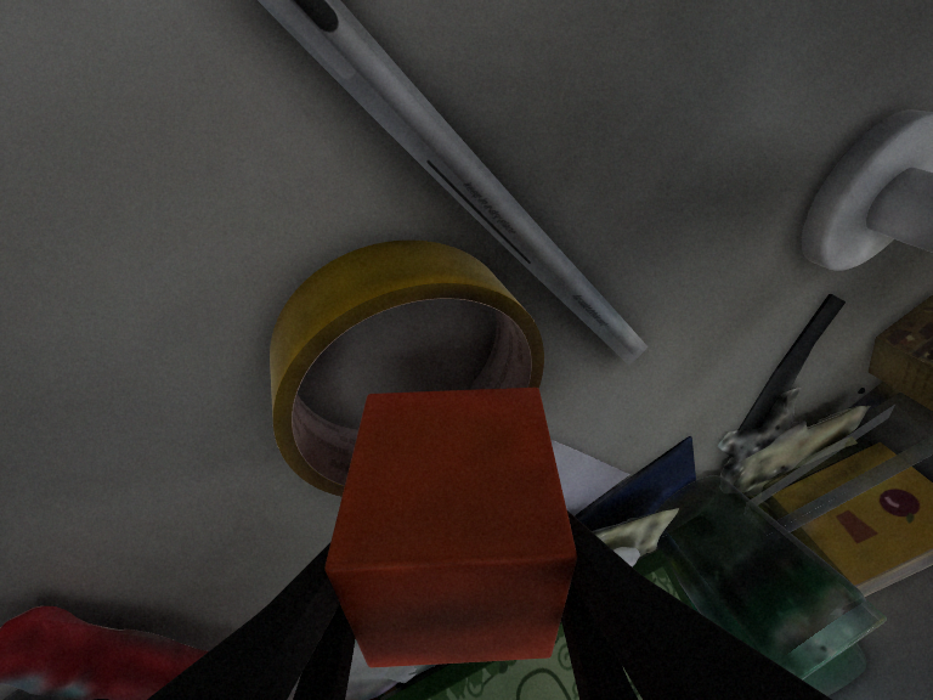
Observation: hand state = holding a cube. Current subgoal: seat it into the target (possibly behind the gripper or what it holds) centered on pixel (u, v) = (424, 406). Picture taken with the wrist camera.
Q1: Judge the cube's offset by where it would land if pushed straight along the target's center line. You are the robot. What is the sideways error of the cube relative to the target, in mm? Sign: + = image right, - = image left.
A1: +3.5 mm

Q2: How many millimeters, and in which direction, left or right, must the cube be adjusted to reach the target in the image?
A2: 3.5 mm, left

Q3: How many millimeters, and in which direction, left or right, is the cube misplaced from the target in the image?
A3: 3.5 mm, right

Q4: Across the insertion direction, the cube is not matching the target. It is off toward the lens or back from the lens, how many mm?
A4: Back from the lens, 11.6 mm.

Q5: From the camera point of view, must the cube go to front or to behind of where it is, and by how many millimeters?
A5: To front, 11.6 mm

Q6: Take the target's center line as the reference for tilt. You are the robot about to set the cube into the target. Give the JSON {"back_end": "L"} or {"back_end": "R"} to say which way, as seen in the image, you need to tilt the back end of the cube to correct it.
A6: {"back_end": "R"}
